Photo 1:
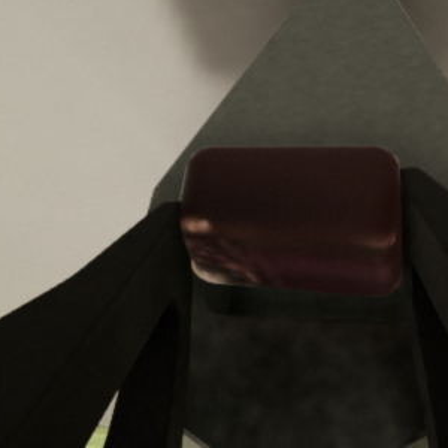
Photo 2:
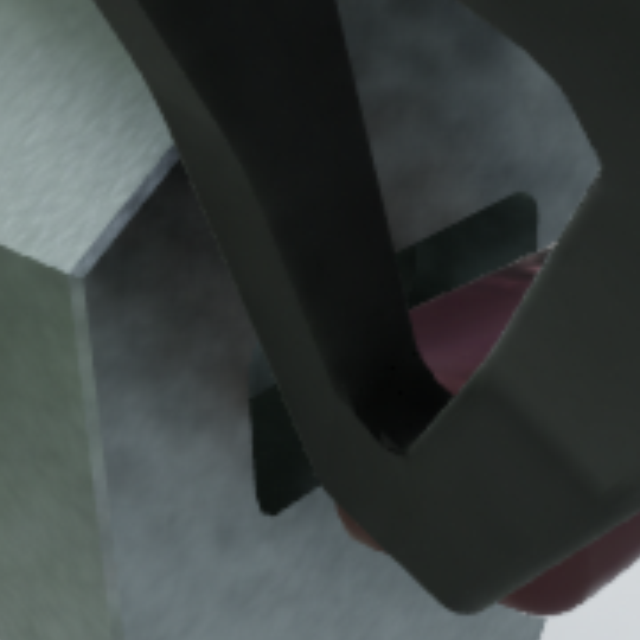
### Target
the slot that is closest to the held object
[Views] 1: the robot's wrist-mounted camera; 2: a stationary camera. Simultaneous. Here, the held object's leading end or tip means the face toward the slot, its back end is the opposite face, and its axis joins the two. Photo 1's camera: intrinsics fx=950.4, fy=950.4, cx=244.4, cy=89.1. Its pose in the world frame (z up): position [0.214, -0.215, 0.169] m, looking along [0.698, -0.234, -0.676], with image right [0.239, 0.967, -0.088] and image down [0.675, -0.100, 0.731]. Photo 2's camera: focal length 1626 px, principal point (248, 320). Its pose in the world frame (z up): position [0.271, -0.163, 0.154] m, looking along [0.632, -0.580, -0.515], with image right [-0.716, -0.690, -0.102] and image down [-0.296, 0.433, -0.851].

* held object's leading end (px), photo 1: (299, 251)
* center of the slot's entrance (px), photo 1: (310, 273)
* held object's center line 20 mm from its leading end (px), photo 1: (272, 194)
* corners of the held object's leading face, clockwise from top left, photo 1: (213, 205), (402, 213), (396, 301), (197, 288)
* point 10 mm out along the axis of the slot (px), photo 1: (298, 237)
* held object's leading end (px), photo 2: (454, 369)
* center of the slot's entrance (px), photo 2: (406, 340)
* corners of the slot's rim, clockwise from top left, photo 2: (244, 331), (539, 171), (534, 347), (257, 527)
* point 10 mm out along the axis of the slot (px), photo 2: (512, 381)
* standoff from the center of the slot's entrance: 3.8 mm
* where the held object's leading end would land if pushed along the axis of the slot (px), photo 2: (416, 353)
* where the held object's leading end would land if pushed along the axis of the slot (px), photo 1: (304, 264)
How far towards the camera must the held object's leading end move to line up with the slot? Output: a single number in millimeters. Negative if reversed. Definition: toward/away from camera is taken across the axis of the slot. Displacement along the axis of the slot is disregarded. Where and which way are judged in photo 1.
2.1
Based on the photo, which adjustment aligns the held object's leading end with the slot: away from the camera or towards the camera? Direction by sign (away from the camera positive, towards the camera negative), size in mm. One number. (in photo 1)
-2.1
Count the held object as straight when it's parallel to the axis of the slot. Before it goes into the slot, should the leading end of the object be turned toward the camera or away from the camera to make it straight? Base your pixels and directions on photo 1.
toward
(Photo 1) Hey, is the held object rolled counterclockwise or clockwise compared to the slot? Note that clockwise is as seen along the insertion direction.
clockwise
